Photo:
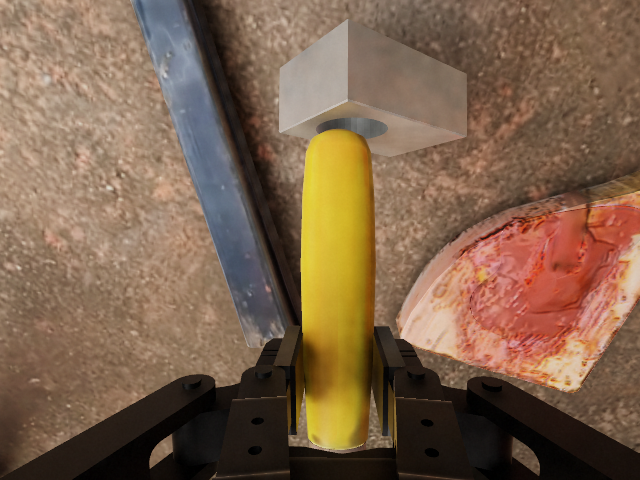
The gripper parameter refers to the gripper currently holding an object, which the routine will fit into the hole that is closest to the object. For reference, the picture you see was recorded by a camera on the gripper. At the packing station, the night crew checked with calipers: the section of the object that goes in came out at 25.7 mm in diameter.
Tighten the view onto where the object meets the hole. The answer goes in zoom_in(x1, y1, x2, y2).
zoom_in(200, 30, 500, 330)
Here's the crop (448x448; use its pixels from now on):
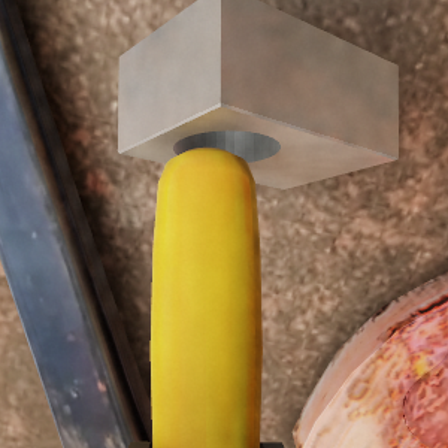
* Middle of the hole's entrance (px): (226, 149)
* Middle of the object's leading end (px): (206, 156)
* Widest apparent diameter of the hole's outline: 108 px
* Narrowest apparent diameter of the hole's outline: 34 px
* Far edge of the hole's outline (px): (225, 164)
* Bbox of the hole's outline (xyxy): [172, 130, 280, 164]
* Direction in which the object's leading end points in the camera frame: [0.01, -0.99, 0.11]
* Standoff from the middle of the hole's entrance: 3.5 mm
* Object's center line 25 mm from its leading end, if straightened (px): (206, 252)
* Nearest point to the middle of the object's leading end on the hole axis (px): (226, 162)
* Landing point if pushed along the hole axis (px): (206, 143)
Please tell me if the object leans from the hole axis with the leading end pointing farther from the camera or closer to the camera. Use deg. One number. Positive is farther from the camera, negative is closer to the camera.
4
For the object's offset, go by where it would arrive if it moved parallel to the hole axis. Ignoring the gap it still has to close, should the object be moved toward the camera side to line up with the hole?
No
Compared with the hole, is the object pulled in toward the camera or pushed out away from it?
Pulled in
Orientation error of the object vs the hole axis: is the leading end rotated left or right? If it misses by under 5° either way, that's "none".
none
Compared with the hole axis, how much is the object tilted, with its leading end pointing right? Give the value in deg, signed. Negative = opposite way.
0
